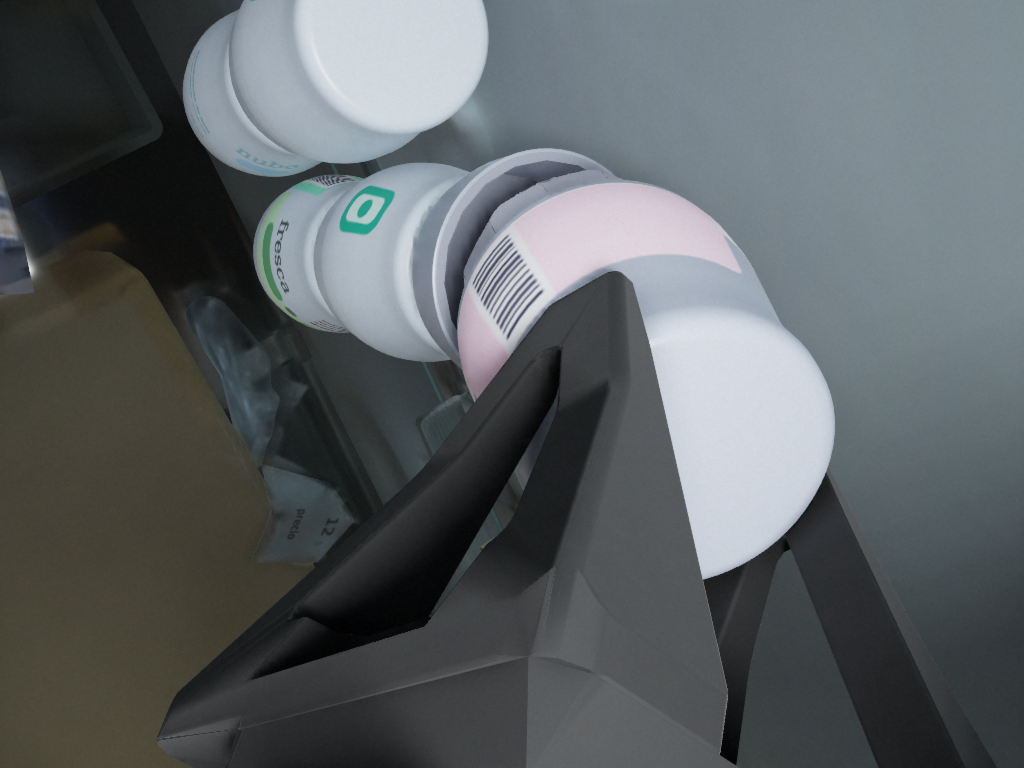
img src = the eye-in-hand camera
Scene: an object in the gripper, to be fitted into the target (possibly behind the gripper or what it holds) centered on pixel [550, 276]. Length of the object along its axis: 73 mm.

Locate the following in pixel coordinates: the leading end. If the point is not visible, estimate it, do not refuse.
[575, 279]
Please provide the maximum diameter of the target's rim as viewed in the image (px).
227
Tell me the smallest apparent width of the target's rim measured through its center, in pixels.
199
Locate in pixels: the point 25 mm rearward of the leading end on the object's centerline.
[606, 329]
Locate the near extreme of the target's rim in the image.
[445, 266]
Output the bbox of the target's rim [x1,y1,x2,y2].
[444, 161, 646, 388]
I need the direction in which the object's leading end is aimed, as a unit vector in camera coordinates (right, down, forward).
[-0.17, -0.45, 0.87]
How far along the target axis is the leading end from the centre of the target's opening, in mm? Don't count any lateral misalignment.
10.8 mm
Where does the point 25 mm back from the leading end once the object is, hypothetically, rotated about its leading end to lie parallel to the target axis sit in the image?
[641, 286]
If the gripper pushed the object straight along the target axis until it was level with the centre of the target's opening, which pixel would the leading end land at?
[550, 277]
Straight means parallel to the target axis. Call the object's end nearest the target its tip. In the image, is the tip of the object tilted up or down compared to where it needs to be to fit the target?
up
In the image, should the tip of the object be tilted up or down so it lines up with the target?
down
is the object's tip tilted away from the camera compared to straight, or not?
yes
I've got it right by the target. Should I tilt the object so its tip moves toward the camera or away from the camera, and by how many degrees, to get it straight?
Tip toward the camera, 13.0°
